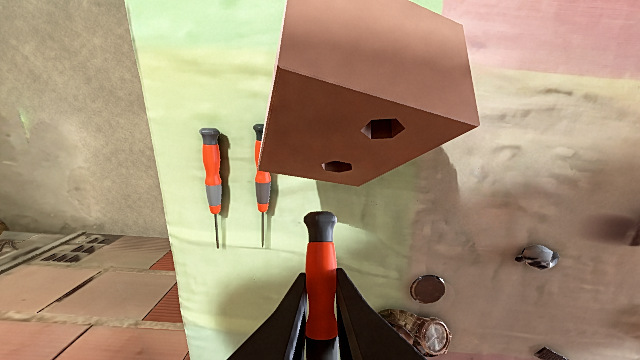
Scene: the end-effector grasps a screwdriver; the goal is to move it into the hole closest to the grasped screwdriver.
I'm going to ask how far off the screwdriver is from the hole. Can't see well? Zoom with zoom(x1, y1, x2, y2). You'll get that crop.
zoom(160, 70, 450, 360)
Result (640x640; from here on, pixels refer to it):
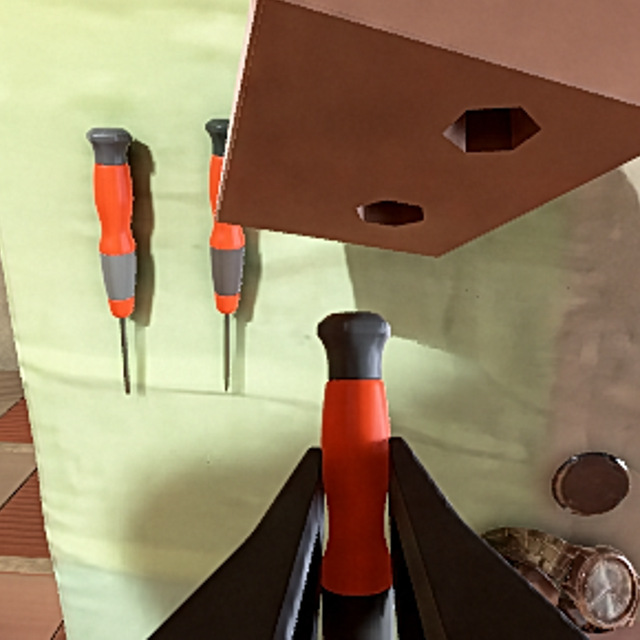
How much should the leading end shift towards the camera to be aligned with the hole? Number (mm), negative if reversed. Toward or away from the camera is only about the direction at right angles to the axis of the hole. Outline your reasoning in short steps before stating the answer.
Leading end at [353, 314], hole at [390, 214]
Gap along the axis ≈ 28.8 mm
Pushed straight in, it lands at [361, 197]
Its miss has a component of 14.9 px closer to the camera
Scale that way ≈ 1.45 px/mm
Offset = 14.9 / 1.45 = 10.3 mm
Final answer: -10.3
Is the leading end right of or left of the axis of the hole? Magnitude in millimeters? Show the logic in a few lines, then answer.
Leading end at [353, 314], hole at [390, 214]
Gap along the axis ≈ 28.8 mm
Pushed straight in, it lands at [361, 197]
Its miss has a component of 30.5 px left
Scale that way ≈ 3.9 px/mm
Offset = 30.5 / 3.9 = 7.8 mm
Final answer: 7.8 mm left
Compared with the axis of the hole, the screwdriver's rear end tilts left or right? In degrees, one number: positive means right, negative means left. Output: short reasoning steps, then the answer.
Leading end at [353, 314]
50 mm back along its center line: [356, 563]
If it were straight, that would be at [338, 563]
The difference has a component of 18.5 px right
At about 5.01 px/mm, that's 18.5 / 5.01 = 3.7 mm
Its rear end leans asin(3.7 / 50) = 4° that way, so its leading end points left
Final answer: 4
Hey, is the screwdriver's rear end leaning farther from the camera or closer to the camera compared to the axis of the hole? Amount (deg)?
1 degree farther
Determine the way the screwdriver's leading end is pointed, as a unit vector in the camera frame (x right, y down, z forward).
[-0.01, -0.96, 0.29]
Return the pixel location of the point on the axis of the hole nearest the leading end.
[386, 322]
